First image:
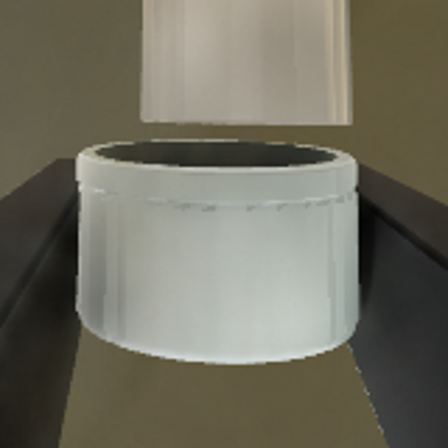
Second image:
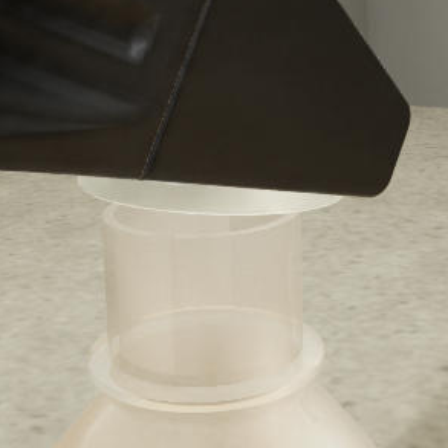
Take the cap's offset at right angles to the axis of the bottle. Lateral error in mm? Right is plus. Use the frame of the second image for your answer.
1 mm

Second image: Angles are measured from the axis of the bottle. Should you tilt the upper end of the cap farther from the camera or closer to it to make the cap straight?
closer

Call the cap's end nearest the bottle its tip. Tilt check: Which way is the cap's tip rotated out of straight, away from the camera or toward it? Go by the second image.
The tip is rotated 3° toward the camera.

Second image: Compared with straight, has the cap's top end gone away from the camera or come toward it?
Away

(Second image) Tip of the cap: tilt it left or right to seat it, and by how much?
Right by 5°

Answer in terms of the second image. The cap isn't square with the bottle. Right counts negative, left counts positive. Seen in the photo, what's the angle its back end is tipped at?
-5°

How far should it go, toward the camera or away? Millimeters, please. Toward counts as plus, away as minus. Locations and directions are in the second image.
-3 mm
